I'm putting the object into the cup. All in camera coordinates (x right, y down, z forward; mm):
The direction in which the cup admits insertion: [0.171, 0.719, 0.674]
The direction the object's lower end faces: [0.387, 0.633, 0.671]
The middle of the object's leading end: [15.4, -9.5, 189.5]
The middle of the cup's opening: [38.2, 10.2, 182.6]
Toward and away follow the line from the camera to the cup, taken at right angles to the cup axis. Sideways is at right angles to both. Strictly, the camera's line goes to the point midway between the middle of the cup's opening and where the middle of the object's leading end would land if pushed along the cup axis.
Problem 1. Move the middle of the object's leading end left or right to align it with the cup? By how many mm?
right, 21.4 mm
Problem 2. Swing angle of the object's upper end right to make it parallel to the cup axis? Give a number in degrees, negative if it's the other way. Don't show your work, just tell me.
+13
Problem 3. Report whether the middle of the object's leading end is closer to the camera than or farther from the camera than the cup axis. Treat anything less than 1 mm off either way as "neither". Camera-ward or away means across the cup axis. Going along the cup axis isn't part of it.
farther
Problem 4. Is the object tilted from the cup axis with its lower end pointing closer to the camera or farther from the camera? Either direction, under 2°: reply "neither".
farther
